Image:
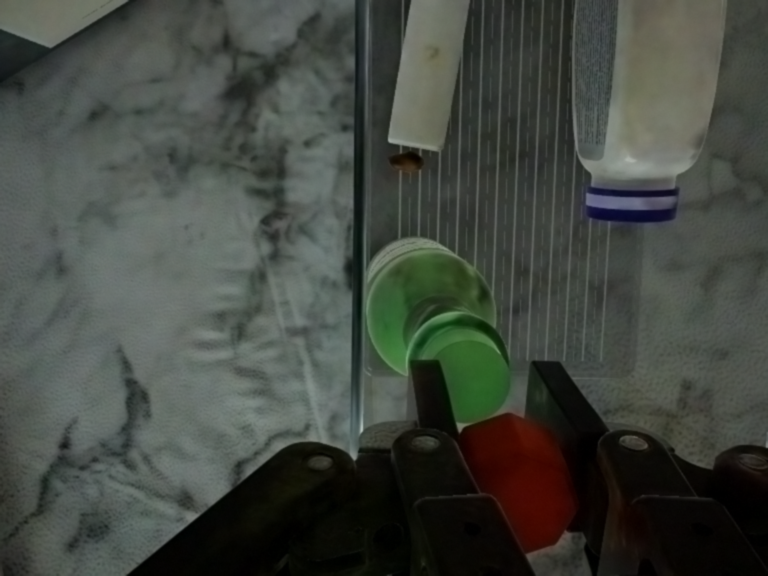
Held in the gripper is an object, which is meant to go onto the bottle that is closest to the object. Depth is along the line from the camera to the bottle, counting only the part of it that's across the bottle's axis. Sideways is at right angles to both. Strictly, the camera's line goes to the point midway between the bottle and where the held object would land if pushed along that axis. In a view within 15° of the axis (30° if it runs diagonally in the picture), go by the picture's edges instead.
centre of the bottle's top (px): (467, 382)
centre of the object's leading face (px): (503, 466)
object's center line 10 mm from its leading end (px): (513, 496)
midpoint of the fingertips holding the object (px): (480, 397)
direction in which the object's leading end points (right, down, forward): [-0.03, -0.33, 0.94]
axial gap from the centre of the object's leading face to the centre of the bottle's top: 37.0 mm
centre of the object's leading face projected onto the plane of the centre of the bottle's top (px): (473, 409)

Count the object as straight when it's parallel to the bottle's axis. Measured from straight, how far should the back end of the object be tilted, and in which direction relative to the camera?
9°, toward the camera

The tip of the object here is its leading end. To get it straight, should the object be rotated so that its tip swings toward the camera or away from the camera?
Away from the camera

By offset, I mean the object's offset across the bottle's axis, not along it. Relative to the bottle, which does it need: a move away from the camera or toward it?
toward

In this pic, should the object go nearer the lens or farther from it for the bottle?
Nearer

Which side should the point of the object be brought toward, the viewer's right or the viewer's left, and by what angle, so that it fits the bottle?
The viewer's left, 5°

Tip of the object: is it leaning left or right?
Right.
